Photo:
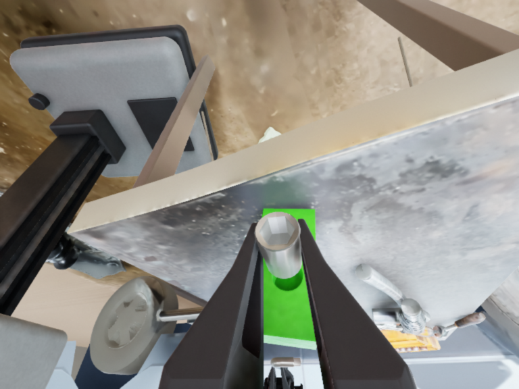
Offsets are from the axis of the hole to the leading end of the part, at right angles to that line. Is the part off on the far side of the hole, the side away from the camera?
No
